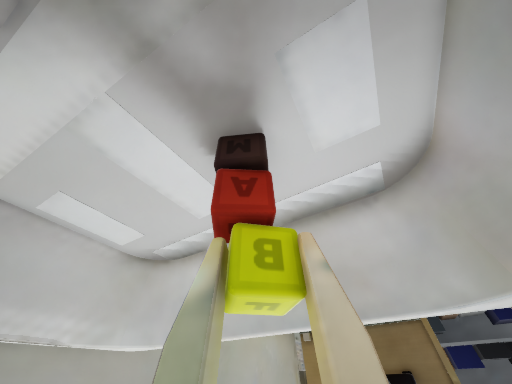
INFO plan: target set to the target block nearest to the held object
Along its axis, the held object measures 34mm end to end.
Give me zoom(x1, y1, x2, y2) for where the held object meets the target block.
zoom(160, 190, 330, 360)
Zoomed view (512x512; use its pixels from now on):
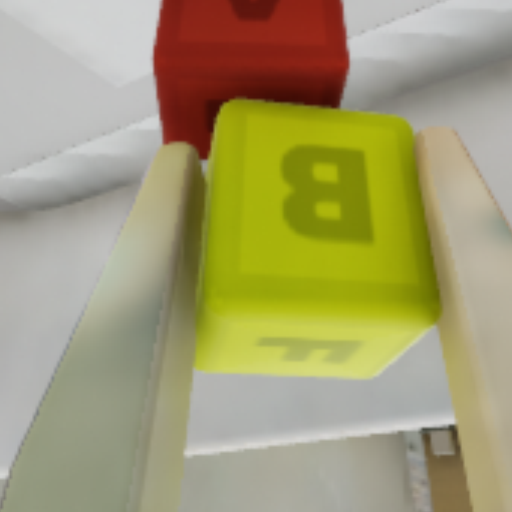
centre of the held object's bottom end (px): (300, 150)
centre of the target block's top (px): (249, 121)
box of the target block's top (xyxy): [154, 65, 348, 165]
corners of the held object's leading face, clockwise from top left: (224, 90), (411, 111), (359, 197), (205, 184)
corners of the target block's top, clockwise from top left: (154, 65), (348, 71), (324, 165), (167, 163)
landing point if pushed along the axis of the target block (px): (299, 138)
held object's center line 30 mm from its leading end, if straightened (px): (308, 322)
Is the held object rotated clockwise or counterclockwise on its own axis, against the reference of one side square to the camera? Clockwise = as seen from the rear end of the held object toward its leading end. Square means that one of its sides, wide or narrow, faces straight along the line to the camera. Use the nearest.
clockwise
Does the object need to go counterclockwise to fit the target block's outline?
Yes
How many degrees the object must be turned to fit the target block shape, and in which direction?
6° counterclockwise
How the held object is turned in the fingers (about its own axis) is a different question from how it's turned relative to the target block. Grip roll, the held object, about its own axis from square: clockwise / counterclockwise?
clockwise
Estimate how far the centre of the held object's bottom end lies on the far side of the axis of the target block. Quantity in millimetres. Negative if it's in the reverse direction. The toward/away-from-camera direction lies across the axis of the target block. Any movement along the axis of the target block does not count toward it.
6
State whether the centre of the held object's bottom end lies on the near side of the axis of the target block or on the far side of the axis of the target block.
far side
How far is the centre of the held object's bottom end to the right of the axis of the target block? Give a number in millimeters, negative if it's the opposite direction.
10
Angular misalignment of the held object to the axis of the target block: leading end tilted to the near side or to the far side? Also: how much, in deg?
far side, 1°
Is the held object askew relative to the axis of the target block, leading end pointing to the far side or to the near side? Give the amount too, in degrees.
far side, 1°
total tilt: 2°
